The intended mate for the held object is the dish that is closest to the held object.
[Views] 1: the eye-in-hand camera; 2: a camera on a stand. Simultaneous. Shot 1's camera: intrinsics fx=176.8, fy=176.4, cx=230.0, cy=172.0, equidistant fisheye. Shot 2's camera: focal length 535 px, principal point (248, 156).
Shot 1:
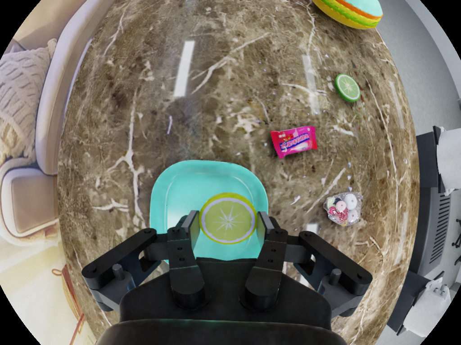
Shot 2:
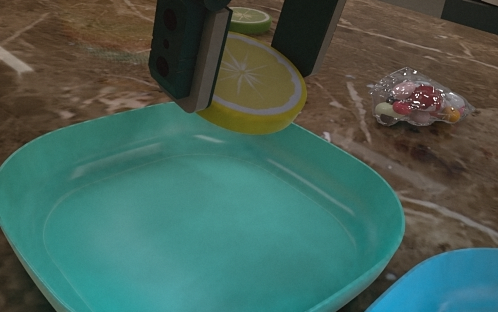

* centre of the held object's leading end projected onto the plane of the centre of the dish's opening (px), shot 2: (230, 152)
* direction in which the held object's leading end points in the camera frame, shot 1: [0.01, -0.27, 0.96]
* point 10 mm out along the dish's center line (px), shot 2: (204, 161)
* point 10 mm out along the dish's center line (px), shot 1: (204, 224)
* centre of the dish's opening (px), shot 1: (206, 222)
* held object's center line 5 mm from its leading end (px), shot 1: (228, 220)
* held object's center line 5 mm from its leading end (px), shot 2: (239, 78)
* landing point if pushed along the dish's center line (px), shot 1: (228, 212)
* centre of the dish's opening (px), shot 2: (203, 185)

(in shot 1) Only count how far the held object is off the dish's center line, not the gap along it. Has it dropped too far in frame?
No

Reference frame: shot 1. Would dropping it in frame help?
Yes
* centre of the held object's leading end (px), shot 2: (235, 88)

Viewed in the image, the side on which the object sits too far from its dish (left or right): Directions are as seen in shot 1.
Right

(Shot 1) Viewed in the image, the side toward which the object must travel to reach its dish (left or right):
Left
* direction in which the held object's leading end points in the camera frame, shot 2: [-0.31, 0.68, 0.66]
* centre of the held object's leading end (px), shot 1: (228, 217)

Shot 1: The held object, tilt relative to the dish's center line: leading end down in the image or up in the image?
up

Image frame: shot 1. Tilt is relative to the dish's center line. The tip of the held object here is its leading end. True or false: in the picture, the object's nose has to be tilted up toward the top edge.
False
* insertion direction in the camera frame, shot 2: [-0.10, 0.86, 0.50]
